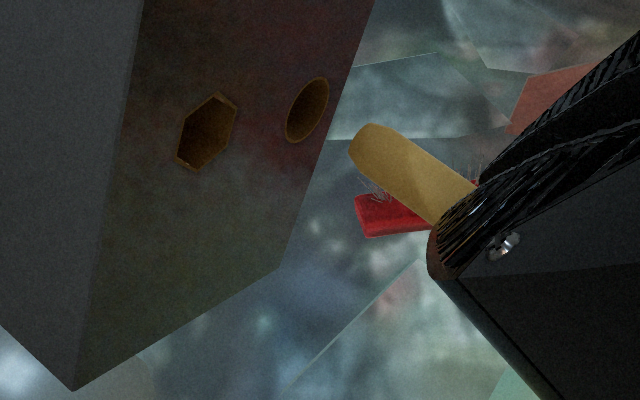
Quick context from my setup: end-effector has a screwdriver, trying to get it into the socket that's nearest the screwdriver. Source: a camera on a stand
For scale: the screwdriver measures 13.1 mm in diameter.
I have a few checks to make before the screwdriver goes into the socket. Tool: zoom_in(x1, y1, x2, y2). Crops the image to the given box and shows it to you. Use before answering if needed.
zoom_in(180, 10, 480, 310)
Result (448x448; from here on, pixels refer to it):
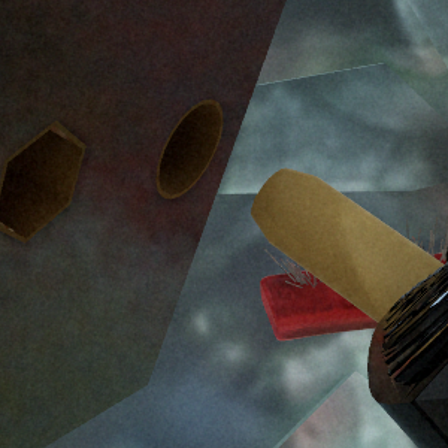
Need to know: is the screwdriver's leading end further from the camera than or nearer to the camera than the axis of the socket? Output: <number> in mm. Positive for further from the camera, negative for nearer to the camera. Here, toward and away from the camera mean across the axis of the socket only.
-0.3
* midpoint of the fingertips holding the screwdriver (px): (437, 307)
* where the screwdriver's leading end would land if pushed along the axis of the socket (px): (190, 149)
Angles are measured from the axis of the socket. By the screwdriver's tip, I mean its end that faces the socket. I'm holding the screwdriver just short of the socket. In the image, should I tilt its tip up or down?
Down
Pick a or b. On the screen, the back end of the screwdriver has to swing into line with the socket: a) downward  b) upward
b
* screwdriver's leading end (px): (271, 193)
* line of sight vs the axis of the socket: 64 degrees
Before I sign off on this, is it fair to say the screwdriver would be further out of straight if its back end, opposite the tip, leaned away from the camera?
No
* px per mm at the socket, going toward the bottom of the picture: 5.9
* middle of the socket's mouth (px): (190, 150)
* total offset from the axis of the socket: 0.3 mm
